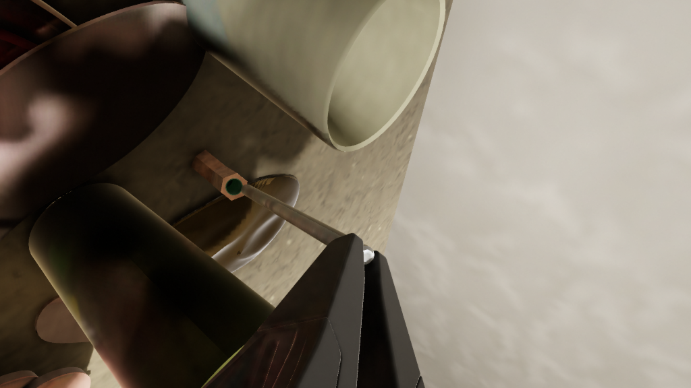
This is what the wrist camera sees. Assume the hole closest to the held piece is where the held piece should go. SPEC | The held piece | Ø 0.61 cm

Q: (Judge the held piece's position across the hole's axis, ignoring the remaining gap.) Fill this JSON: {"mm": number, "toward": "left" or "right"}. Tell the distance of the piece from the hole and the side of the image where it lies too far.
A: {"mm": 4, "toward": "right"}
